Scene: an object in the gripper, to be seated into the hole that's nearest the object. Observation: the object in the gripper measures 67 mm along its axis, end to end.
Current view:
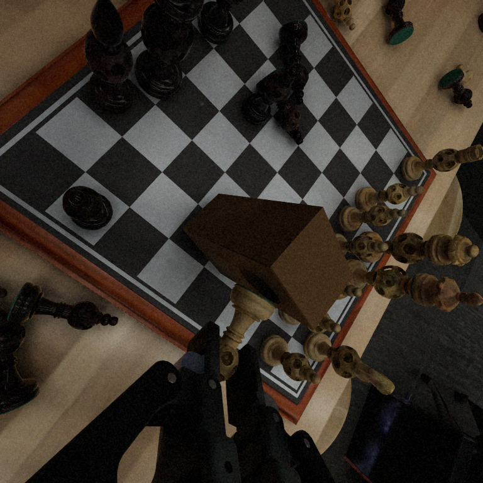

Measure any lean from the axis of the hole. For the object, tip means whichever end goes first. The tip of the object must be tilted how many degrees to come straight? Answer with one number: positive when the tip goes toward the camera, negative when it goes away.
-4°
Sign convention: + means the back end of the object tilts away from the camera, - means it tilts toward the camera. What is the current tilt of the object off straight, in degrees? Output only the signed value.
+4
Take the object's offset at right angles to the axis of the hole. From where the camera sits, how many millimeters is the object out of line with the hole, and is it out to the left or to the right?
2.1 mm, to the right
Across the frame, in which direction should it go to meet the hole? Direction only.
left
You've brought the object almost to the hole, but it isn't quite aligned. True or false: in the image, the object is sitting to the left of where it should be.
False
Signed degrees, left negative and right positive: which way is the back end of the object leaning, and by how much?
+12°
